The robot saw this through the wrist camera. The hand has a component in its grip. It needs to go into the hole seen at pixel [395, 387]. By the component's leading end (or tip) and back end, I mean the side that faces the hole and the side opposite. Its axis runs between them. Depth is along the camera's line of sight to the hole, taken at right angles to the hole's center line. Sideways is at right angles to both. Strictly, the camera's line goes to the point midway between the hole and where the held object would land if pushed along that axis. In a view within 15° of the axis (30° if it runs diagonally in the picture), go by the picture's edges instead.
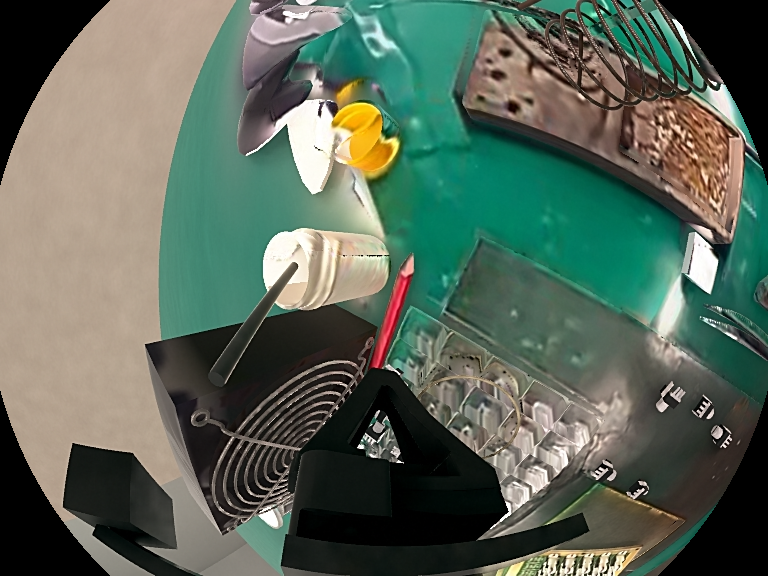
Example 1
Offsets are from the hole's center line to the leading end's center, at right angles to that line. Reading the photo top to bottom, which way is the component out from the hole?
Toward the top
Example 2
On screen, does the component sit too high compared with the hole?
Yes
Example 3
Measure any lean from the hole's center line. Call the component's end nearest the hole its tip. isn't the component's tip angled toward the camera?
yes
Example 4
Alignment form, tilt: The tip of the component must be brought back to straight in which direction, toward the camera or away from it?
The tip must be brought back 7° away from the camera.
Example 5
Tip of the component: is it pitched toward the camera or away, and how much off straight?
Toward, 7°
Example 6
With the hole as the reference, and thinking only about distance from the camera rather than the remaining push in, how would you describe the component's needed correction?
Further from the camera
